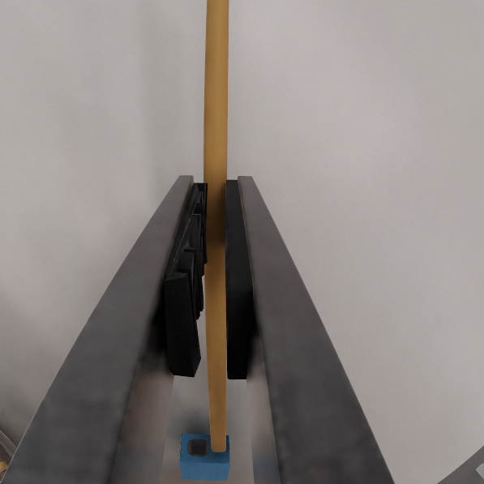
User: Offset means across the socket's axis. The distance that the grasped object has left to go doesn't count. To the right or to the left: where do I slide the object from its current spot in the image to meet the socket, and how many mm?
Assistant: To the left, 9.7 mm
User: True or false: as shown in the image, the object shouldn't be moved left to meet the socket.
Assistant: False
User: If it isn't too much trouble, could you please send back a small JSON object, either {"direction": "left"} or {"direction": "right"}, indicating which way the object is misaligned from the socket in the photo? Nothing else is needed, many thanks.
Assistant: {"direction": "right"}
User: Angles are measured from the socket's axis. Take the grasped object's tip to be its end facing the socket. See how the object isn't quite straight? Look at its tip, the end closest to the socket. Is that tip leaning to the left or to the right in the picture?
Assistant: Right
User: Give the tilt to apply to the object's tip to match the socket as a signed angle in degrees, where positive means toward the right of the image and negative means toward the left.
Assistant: -4°
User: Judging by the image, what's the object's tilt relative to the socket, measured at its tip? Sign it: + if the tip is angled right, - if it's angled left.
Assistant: 4°
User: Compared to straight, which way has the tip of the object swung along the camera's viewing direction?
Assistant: Toward the camera
